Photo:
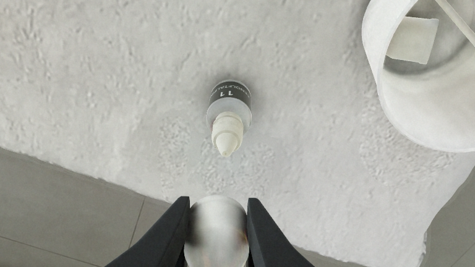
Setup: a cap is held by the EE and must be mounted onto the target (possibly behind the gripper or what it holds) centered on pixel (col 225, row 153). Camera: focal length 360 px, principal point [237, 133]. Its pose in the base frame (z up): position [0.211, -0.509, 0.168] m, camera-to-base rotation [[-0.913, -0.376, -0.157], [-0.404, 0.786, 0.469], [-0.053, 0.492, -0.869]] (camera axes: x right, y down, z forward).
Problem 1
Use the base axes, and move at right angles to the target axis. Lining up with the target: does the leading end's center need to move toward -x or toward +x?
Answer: +x

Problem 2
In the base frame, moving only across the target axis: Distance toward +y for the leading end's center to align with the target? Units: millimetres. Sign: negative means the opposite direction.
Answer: -2

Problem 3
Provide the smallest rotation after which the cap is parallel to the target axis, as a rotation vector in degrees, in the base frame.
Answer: [-8, 3, 0]

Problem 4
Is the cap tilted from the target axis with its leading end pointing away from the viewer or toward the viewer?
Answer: Away

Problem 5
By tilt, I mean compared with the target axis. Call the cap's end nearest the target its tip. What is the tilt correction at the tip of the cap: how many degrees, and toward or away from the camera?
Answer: 7° toward the camera

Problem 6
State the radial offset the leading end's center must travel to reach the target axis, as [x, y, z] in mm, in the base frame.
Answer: [1.0, -2.1, 0.0]

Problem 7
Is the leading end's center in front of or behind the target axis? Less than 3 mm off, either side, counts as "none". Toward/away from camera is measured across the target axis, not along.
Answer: none
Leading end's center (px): [216, 219]
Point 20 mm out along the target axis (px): [220, 184]

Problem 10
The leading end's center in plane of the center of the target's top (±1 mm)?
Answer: No
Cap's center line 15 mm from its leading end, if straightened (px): [211, 256]
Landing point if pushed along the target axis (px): [225, 158]
